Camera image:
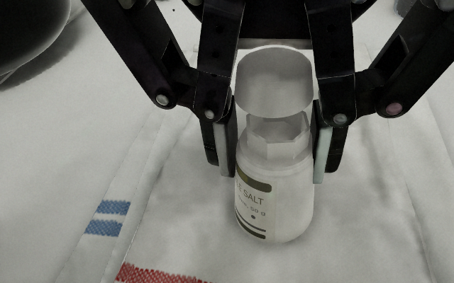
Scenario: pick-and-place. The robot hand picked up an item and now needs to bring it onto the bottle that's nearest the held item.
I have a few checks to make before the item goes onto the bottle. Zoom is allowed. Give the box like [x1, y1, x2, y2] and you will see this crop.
[220, 40, 360, 180]
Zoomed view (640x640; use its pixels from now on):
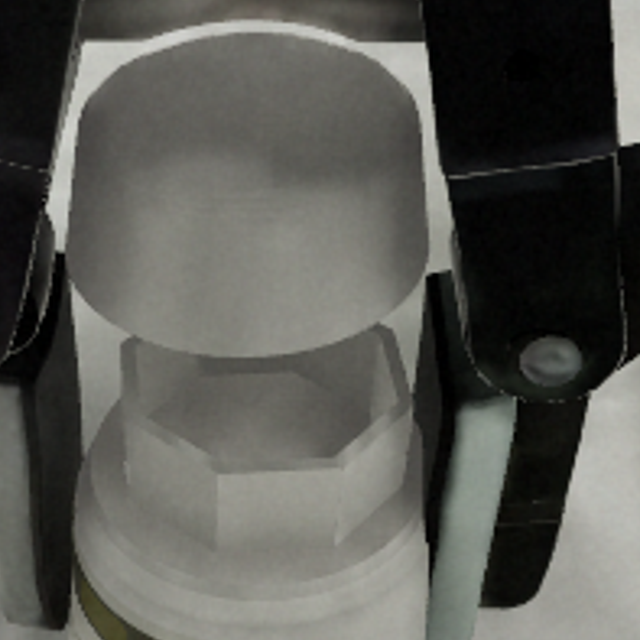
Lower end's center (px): [245, 239]
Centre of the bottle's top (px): [262, 373]
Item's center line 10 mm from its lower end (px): [248, 143]
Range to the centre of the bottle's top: 14.7 cm
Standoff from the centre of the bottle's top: 11 mm
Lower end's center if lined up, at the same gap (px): [268, 275]
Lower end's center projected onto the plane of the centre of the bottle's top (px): [240, 336]
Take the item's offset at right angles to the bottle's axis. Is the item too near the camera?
No
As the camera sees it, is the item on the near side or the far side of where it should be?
the far side
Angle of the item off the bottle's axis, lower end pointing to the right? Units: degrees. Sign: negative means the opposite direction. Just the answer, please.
1
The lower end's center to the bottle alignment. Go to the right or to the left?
Right
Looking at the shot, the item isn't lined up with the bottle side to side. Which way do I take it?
Right
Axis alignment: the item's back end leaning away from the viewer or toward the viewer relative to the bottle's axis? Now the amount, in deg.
Away, 1 degree
